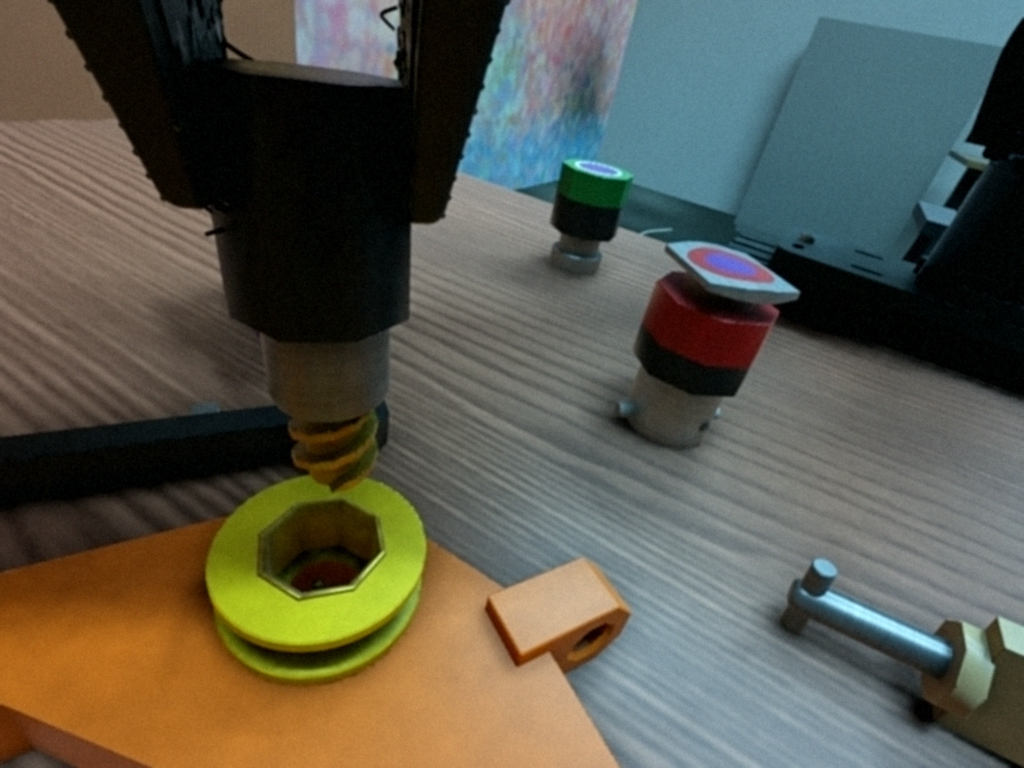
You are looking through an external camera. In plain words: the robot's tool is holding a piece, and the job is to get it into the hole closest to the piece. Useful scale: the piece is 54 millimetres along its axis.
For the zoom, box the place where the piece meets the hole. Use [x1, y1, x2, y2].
[0, 148, 620, 768]
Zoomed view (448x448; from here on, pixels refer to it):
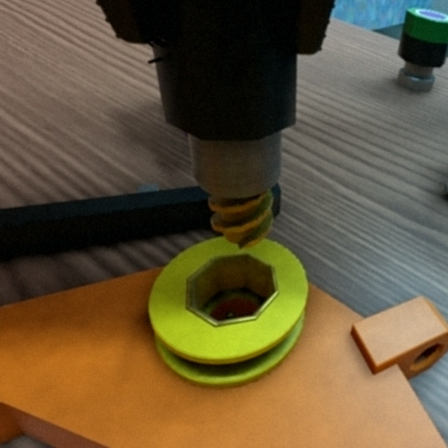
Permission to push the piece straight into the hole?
No. Swing the piece's rear end 3 degrees to the right and 3 degrees toward the viewer, pivoting on its leading end. Move the piece 2.4 mm to the left and 2.0 mm toward the viewer. Then guide it straight in.
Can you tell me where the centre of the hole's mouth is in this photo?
(233, 285)
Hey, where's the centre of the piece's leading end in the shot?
(243, 232)
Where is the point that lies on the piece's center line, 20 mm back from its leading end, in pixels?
(237, 151)
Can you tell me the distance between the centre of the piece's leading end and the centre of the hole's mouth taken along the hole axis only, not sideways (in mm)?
14.5
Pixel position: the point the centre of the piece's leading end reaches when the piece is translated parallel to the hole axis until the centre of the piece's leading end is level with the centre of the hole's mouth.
(243, 277)
